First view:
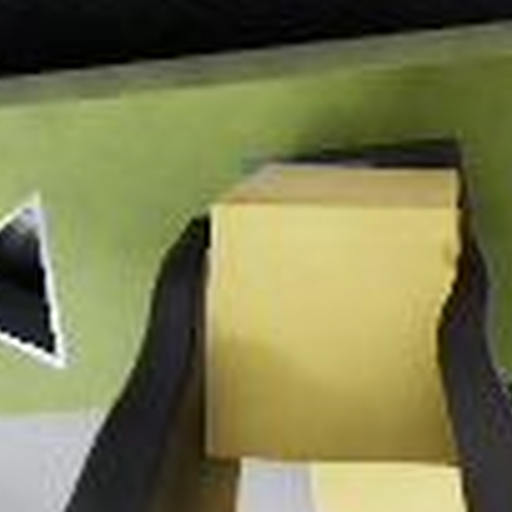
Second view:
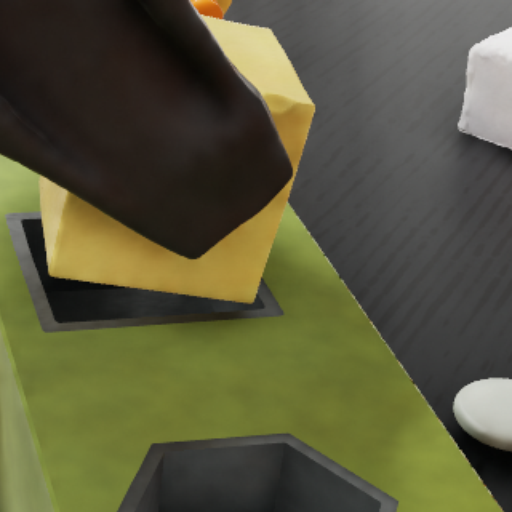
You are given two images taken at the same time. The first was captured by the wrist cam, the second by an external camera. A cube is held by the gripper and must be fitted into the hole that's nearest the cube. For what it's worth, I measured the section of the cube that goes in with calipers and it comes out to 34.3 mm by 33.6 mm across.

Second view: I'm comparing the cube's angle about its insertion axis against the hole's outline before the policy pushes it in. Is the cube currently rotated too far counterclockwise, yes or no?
No.
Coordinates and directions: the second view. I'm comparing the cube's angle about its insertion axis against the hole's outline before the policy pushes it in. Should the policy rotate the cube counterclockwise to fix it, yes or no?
Yes.
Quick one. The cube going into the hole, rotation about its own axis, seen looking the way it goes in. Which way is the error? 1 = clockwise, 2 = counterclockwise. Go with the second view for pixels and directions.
1
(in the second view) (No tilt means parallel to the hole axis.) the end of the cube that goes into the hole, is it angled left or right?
left
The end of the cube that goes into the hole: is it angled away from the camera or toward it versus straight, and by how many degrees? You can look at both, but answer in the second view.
Toward the camera, 2°
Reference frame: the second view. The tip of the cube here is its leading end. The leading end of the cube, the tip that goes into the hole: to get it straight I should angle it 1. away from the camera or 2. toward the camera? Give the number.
1
